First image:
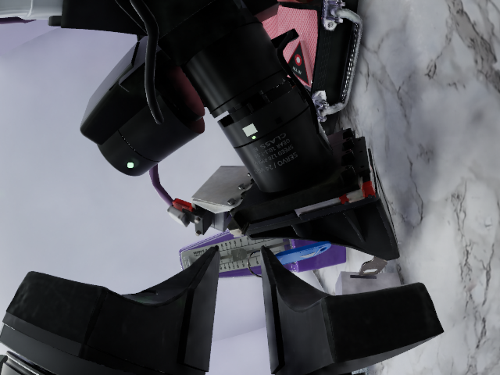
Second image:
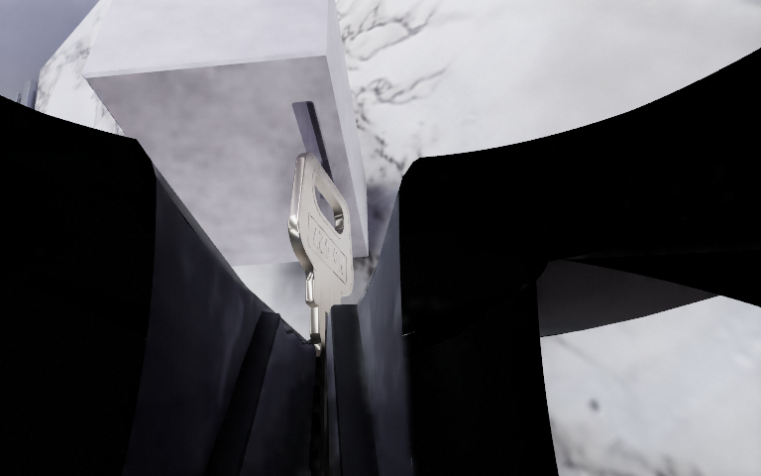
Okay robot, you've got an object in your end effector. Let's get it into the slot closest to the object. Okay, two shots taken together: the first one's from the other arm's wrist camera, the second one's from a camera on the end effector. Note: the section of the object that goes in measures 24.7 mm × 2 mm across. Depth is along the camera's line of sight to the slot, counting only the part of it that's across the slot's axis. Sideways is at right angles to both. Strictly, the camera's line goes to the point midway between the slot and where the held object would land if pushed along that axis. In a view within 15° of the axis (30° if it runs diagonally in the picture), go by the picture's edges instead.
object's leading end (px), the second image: (325, 178)
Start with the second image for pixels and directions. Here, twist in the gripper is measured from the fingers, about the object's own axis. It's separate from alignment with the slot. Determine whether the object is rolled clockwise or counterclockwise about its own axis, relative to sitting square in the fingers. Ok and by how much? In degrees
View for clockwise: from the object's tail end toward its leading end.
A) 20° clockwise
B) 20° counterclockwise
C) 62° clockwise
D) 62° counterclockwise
B
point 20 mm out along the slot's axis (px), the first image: (370, 263)
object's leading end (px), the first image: (367, 274)
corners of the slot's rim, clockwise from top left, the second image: (291, 102), (312, 100), (337, 197), (320, 199)
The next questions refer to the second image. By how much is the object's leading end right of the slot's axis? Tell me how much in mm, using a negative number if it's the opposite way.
2
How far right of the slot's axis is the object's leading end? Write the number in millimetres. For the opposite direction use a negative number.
2
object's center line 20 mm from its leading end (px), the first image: (376, 261)
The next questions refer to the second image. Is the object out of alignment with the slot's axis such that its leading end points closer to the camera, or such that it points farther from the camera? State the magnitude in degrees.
closer, 6°
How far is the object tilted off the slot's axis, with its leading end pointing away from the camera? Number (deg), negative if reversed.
-6
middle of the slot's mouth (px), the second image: (317, 155)
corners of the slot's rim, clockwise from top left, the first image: (350, 274), (376, 275), (376, 278), (350, 277)
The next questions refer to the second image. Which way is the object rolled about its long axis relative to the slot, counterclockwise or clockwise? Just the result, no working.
counterclockwise
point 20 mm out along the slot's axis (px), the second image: (313, 248)
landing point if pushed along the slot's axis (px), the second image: (326, 168)
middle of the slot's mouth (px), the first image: (363, 276)
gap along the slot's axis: 3 mm
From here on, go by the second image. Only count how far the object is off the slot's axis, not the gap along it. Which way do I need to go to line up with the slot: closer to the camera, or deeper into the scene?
Closer to the camera.
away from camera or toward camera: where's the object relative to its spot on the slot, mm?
away from camera, 3 mm
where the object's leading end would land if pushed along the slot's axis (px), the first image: (367, 276)
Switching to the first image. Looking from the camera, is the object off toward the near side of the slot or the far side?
Far side
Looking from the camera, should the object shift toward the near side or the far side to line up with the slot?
Near side
